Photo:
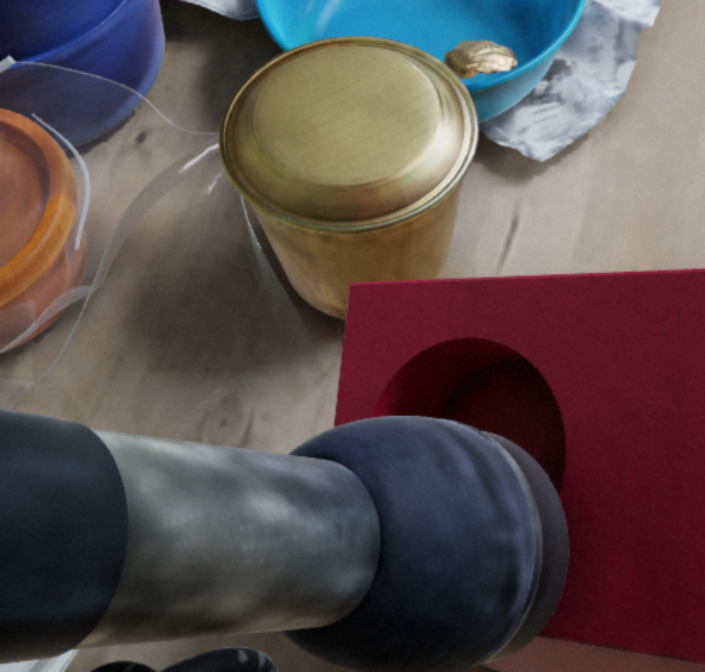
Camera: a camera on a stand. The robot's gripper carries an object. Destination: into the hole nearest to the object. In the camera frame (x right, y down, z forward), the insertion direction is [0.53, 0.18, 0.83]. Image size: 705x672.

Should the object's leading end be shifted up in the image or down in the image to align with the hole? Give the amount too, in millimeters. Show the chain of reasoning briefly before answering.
Leading end at [466, 545], hole at [458, 453]
Gap along the axis ≈ 11.9 mm
Pushed straight in, it lands at [497, 546]
Its miss has a component of 88.2 px down in the image
Scale that way ≈ 5.07 px/mm
Offset = 88.2 / 5.07 = 17.4 mm
Final answer: Up, 17.4 mm

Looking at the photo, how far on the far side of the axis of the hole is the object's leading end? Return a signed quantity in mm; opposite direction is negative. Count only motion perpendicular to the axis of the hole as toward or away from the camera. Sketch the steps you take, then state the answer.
Leading end at [466, 545], hole at [458, 453]
Gap along the axis ≈ 11.9 mm
Pushed straight in, it lands at [497, 546]
Its miss has a component of 47.5 px towards the camera
Scale that way ≈ 4.36 px/mm
Offset = 47.5 / 4.36 = 10.9 mm
Final answer: -10.9

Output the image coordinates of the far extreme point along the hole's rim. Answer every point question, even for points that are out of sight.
[364, 445]

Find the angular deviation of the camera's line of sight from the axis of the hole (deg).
31°

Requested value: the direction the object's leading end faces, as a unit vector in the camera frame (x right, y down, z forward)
[0.53, 0.18, 0.83]
